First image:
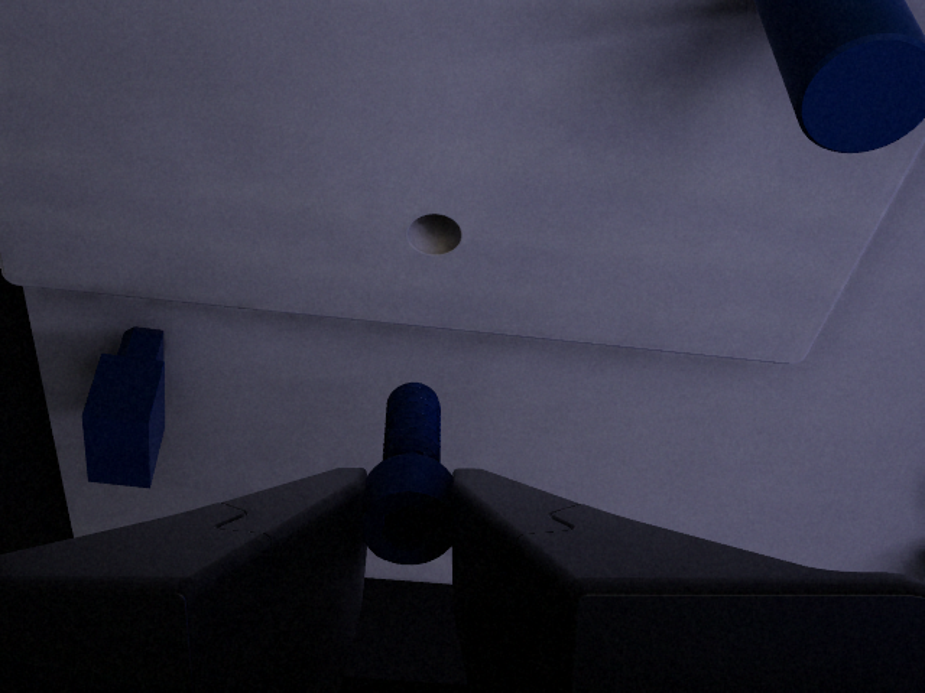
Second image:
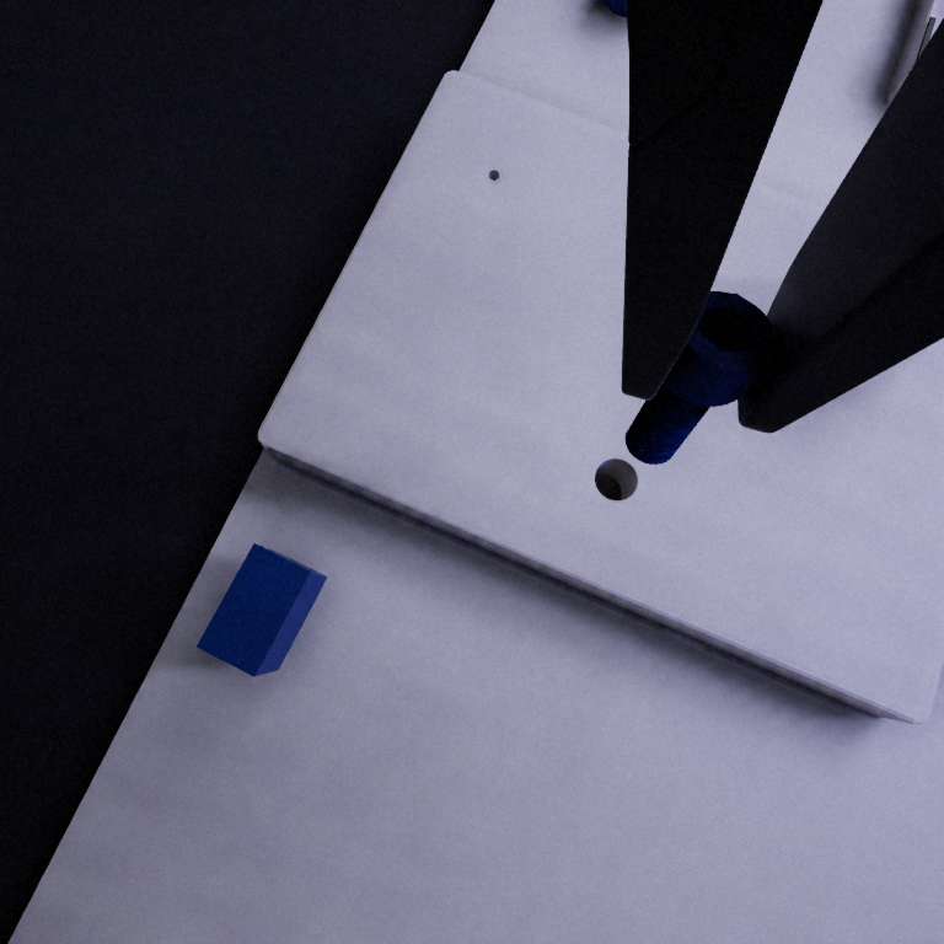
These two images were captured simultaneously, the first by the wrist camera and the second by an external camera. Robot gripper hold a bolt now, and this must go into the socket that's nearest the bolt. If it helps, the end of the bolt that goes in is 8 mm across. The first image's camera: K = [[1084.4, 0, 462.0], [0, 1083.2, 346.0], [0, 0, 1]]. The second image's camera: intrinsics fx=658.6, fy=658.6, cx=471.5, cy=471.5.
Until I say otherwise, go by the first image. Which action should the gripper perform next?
Swing the bolt's rear end 15.5° further from the camera, pivoting on its leading end. Shift the bolt 2 mm to the right and 3 mm nearer to the camera. Then push it straight in.
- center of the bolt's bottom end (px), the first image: (413, 404)
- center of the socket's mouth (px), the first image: (434, 235)
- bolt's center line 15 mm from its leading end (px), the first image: (411, 465)
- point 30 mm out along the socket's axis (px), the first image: (431, 364)
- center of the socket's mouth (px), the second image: (616, 479)
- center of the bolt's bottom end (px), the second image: (649, 444)
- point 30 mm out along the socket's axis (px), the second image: (657, 442)
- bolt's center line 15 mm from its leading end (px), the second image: (685, 391)
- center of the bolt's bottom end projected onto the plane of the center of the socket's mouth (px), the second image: (602, 488)
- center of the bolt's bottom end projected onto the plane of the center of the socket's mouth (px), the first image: (420, 246)

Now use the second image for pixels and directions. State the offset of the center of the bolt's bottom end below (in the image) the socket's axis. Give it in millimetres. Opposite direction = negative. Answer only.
2

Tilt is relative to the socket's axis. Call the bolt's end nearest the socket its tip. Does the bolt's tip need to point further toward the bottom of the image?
No
